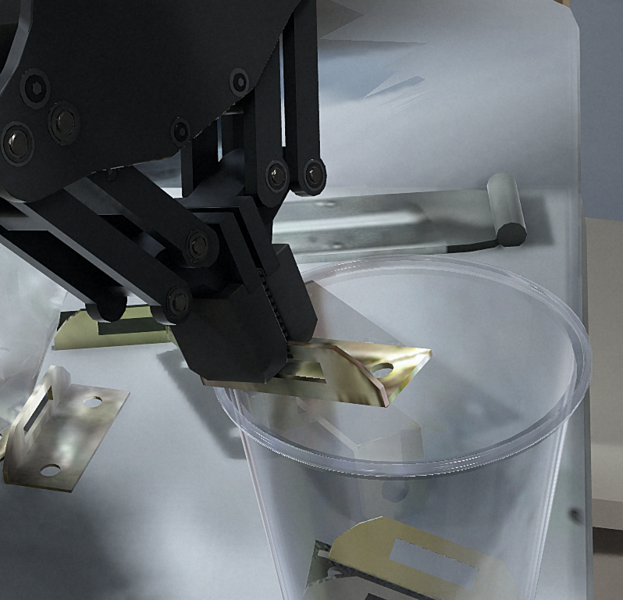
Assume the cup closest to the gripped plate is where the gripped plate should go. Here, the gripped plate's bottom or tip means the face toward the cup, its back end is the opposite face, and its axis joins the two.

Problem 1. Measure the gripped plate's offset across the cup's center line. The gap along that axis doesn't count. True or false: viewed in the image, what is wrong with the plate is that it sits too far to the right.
False
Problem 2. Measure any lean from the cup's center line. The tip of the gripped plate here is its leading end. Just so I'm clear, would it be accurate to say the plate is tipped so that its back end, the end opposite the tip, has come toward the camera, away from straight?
No
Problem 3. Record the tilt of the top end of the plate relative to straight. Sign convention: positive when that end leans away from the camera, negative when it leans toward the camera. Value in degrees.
3.4°
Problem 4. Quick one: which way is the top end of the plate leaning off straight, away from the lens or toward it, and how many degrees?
Away from the lens, 3.4°
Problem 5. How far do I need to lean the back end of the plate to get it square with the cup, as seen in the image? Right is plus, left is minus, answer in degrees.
12.8°
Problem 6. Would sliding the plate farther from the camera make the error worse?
No
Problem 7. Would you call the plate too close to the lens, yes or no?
Yes
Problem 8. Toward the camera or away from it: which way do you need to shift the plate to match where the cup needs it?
Away
